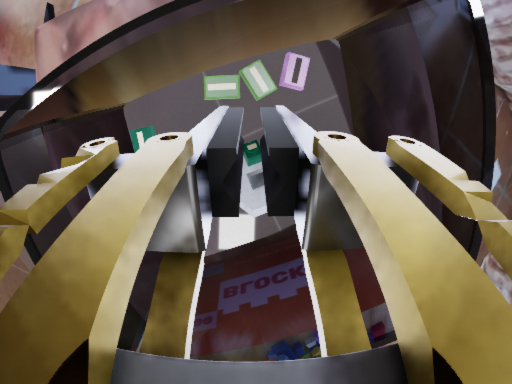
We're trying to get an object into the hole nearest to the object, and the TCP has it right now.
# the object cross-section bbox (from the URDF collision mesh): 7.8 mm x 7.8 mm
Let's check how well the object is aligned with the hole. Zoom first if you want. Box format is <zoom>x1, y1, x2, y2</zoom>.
<zoom>190, 130, 290, 230</zoom>
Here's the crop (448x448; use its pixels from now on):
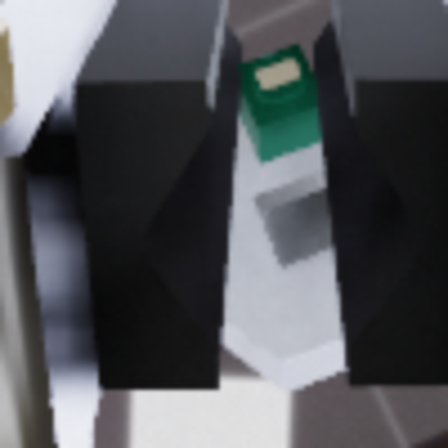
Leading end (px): (279, 123)
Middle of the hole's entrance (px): (304, 217)
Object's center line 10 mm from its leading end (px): (278, 82)
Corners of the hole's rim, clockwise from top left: (252, 196), (326, 169), (357, 238), (281, 267)
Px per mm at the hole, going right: 7.4
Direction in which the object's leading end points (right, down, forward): [0.00, 0.31, 0.95]
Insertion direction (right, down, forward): [0.02, 0.29, 0.96]
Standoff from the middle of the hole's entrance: 27.7 mm
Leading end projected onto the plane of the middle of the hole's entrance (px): (285, 207)
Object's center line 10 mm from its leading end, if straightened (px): (276, 84)
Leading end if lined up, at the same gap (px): (301, 134)
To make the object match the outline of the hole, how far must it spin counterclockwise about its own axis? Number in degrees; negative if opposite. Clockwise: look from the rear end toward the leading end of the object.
0
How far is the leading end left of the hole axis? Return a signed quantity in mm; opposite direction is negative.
2.4
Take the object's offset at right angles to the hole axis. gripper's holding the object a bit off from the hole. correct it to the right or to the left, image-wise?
to the right
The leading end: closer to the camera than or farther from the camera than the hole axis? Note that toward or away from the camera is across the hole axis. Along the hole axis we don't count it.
Farther
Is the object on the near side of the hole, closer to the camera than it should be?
No
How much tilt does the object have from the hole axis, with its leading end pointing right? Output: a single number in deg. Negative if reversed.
-1
